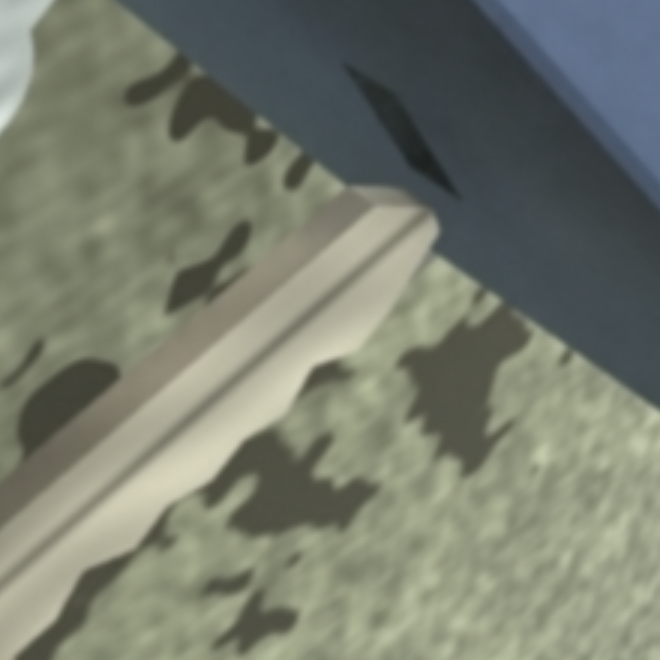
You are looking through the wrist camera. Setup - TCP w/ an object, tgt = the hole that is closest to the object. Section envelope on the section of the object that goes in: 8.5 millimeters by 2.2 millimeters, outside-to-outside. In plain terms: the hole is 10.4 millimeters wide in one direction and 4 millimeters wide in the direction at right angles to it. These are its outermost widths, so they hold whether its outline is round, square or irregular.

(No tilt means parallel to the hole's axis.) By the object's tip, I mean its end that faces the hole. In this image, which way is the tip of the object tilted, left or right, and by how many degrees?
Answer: Right, 6 degrees
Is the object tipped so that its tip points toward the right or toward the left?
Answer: Its tip points toward the right.
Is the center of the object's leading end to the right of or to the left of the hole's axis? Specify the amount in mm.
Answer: 3.3 mm right
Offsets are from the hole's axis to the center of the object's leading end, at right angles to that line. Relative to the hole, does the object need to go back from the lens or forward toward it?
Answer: Back from the lens, 5.5 mm.
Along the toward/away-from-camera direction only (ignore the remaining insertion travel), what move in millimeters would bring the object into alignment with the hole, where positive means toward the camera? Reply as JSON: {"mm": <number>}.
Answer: {"mm": -5.5}
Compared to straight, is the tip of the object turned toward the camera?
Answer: No
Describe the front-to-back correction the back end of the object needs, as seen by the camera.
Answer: Leaning away from the camera
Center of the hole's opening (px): [403, 133]
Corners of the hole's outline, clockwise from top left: [347, 69], [395, 98], [456, 194], [410, 164]
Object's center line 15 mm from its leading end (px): [208, 390]
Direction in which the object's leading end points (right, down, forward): [0.76, -0.62, 0.22]
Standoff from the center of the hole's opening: 3.5 mm
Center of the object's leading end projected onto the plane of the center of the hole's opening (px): [463, 156]
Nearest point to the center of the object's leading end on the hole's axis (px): [363, 177]
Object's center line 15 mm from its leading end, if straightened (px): [230, 415]
